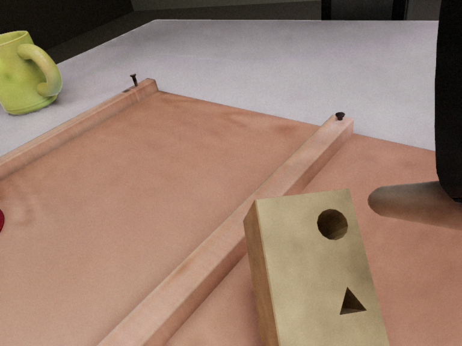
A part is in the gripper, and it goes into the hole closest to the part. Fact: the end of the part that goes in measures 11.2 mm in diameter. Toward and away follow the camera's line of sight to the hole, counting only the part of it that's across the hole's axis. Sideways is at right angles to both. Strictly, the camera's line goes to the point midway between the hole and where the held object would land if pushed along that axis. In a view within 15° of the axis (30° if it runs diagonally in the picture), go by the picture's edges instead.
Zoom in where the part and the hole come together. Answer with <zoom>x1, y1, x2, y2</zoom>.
<zoom>250, 90, 460, 300</zoom>
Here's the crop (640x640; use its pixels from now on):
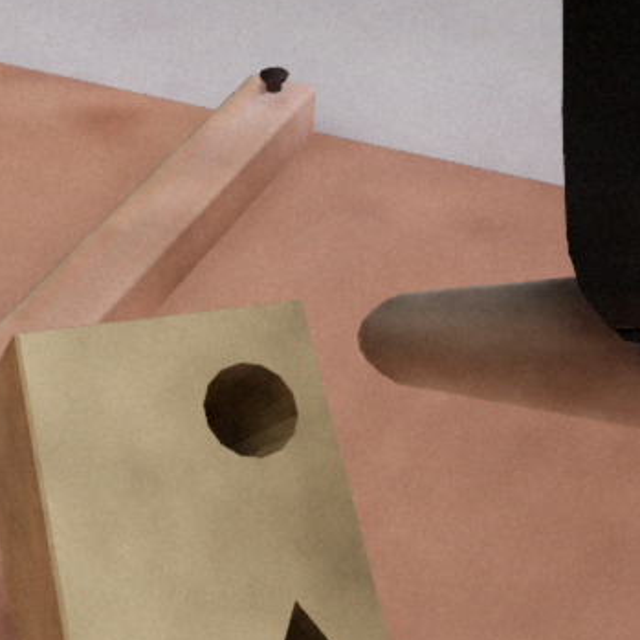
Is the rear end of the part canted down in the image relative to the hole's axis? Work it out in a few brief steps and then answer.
Leading end at [387, 338]
20 mm back along its center line: [524, 344]
If it were straight, that would be at [505, 275]
The difference has a component of 70.7 px down in the image
At about 13.2 px/mm, that's 70.7 / 13.2 = 5.4 mm
Its rear end leans asin(5.4 / 20) = 16° that way, so its leading end points up in the image
Answer: yes
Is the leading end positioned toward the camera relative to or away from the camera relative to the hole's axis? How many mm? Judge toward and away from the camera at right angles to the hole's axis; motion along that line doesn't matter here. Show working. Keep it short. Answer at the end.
Leading end at [387, 338], hole at [250, 409]
Gap along the axis ≈ 31.7 mm
Pushed straight in, it lands at [269, 401]
Its miss has a component of 19.6 px away from the camera
Scale that way ≈ 7.41 px/mm
Offset = 19.6 / 7.41 = 2.6 mm
Answer: away, 2.6 mm
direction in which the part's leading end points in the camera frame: [-0.12, 0.06, 0.99]
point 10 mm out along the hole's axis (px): [280, 393]
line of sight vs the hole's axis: 23°
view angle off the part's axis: 30°
